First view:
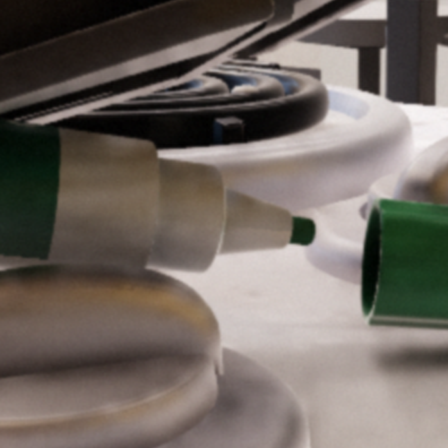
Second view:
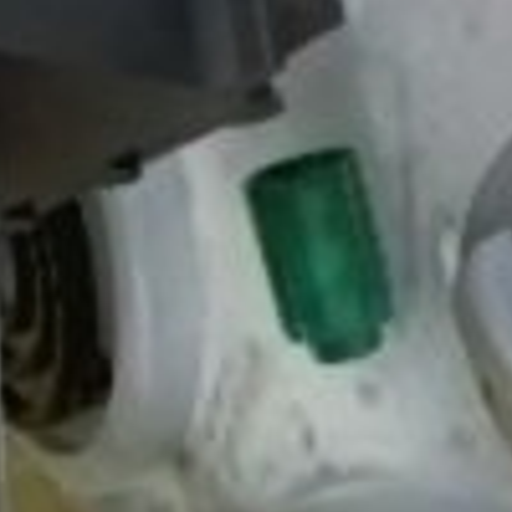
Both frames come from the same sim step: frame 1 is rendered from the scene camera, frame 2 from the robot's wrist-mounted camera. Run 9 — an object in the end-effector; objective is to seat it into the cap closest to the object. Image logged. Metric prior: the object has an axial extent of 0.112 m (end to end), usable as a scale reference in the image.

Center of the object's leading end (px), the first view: (312,232)
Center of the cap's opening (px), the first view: (370,261)
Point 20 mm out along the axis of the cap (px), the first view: (215,248)
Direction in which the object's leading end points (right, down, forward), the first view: [0.93, 0.09, 0.36]
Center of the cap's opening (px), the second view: (301,165)
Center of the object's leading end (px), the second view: (275,116)
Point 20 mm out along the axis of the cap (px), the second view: (265,21)
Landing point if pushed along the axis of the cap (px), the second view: (289,172)
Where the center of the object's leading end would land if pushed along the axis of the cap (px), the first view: (372,237)
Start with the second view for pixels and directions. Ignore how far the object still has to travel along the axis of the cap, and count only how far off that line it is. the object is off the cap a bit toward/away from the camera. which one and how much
toward, 2.6 mm
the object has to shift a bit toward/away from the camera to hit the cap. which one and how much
away, 2.6 mm
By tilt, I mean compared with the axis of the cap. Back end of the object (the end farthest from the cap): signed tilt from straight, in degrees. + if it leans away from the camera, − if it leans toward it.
8.4°
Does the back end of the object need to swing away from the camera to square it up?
No
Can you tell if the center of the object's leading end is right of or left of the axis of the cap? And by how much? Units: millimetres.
Left, 1.8 mm
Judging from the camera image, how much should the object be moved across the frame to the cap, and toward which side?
1.8 mm toward the right
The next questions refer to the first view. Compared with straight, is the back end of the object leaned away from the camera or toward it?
Toward the camera
